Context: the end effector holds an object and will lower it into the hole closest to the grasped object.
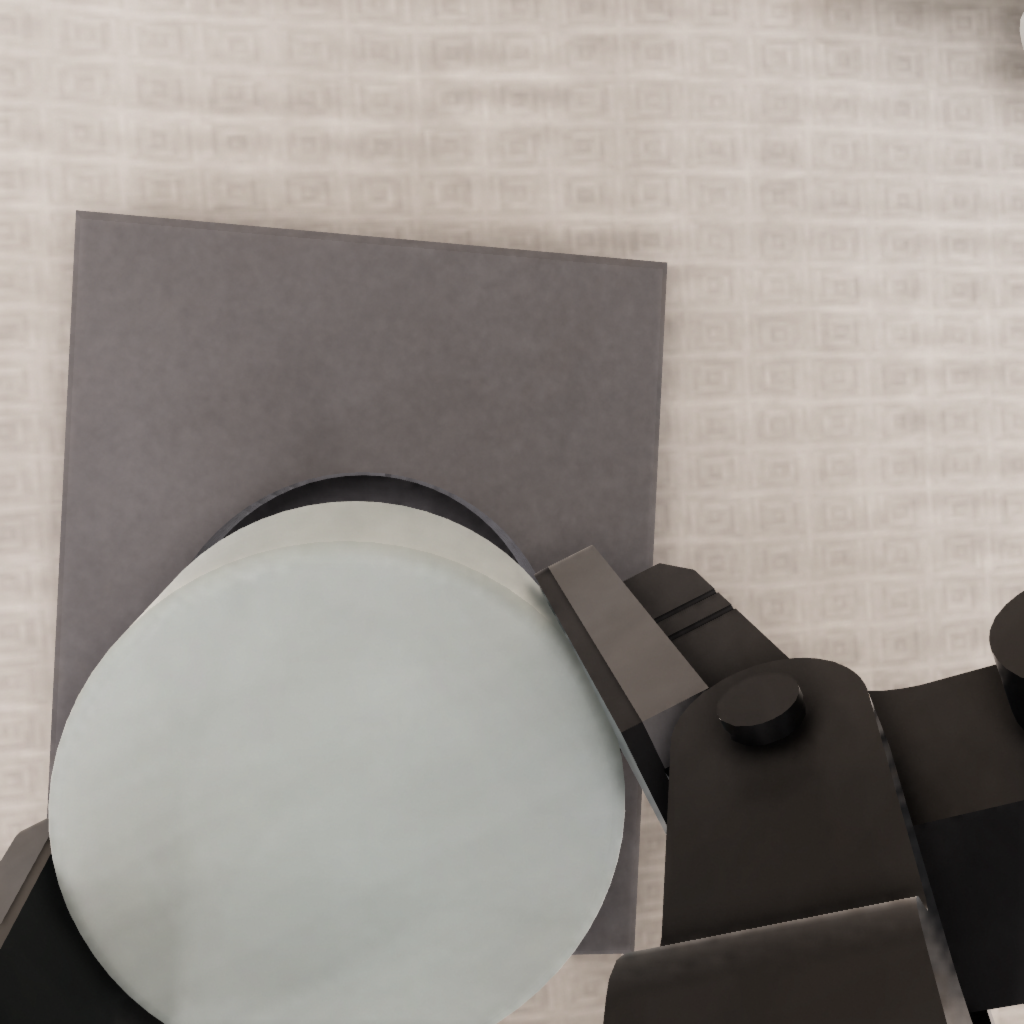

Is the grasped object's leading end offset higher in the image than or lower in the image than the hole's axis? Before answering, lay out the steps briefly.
Leading end at (357, 726), hole at (363, 672)
Gap along the axis ≈ 20.9 mm
Pushed straight in, it lands at (359, 691)
Its miss has a component of 18.9 px toward the bottom of the picture
Scale that way ≈ 7.47 px/mm
Offset = 18.9 / 7.47 = 2.5 mm
Answer: lower

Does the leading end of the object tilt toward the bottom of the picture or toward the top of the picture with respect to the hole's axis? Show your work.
Leading end at (357, 726)
20 mm back along its center line: (347, 814)
If it were straight, that would be at (354, 776)
The difference has a component of 38.1 px toward the bottom of the picture
At about 10.89 px/mm, that's 38.1 / 10.89 = 3.5 mm
Its back end leans asin(3.5 / 20) = 10° that way, so its leading end points toward the top of the picture
Answer: up

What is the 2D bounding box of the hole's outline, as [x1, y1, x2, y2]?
[155, 473, 558, 871]

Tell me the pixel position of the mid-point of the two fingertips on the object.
(359, 774)

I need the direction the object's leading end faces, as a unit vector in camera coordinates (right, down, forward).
[-0.11, -0.18, 0.98]
